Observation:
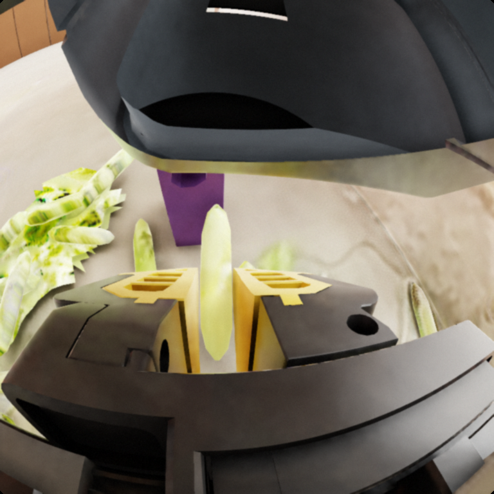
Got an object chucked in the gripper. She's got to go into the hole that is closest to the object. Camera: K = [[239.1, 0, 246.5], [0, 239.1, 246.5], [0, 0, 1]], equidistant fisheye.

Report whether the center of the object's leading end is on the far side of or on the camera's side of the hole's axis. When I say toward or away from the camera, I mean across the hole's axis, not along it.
far side
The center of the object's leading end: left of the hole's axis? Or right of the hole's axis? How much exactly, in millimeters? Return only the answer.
right, 12.3 mm
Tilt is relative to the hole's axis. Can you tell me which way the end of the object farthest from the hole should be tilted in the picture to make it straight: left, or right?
Right
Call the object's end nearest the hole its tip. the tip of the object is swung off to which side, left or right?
right
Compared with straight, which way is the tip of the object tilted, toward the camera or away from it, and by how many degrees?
Toward the camera, 14°
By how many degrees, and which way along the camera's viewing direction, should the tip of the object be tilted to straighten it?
14° away from the camera
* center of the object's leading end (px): (216, 204)
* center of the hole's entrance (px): (188, 175)
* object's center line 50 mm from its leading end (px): (215, 311)
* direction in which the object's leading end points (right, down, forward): [-0.03, -0.95, 0.30]
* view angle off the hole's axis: 41°
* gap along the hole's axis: 7.1 mm
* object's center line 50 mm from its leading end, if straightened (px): (228, 305)
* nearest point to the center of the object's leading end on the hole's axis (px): (188, 186)
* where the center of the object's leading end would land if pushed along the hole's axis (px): (215, 194)
